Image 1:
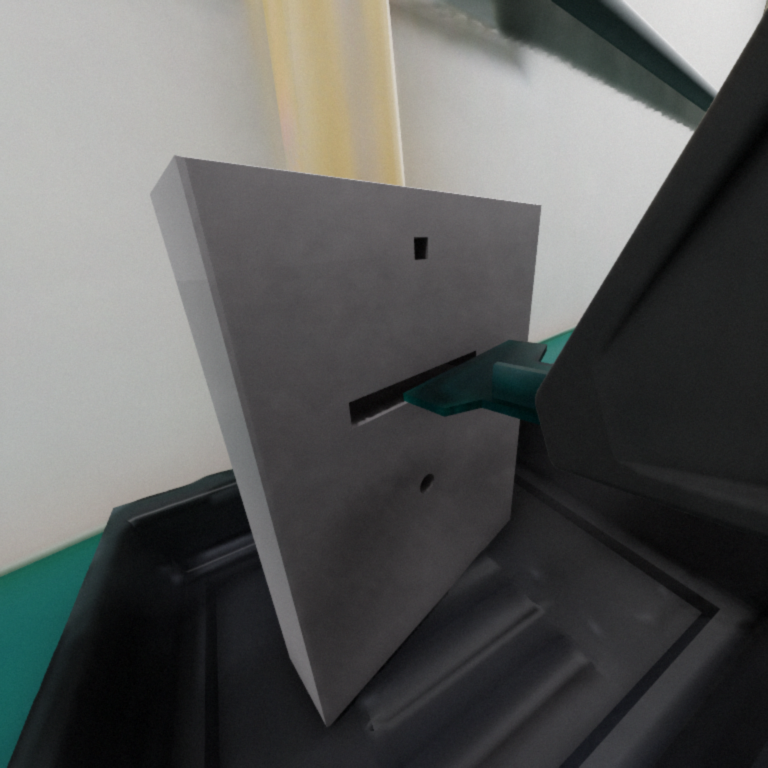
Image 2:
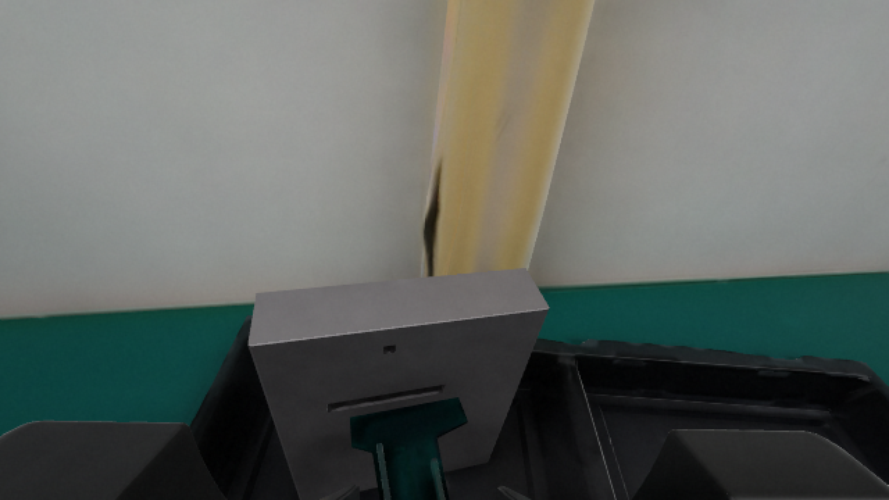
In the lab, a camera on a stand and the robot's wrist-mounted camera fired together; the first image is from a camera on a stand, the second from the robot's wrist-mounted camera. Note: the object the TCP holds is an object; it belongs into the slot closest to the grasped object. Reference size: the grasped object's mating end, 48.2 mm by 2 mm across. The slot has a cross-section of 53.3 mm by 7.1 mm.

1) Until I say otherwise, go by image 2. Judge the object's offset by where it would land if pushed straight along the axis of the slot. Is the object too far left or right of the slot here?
right

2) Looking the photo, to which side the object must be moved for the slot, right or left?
Left

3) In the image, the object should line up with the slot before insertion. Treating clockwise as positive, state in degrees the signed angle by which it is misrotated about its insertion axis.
-3°

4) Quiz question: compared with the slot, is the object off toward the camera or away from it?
Toward it

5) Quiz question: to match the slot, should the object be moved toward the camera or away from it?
Away from it
